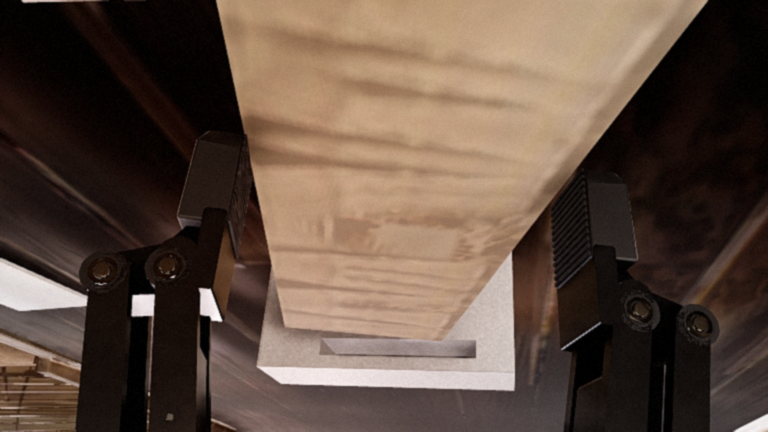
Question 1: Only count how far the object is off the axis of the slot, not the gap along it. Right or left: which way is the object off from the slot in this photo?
It's off to the left.

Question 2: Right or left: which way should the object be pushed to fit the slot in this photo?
It should be pushed to the right.

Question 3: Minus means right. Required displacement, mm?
-10 mm

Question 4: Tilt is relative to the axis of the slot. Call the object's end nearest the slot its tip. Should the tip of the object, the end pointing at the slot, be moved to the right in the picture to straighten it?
Yes

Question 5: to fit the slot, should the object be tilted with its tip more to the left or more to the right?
right

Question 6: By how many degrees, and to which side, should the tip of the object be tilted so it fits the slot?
15° to the right

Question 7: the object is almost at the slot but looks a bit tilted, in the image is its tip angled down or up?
its tip is angled up.

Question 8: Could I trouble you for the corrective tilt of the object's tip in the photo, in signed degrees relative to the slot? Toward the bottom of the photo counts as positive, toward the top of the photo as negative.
+3°
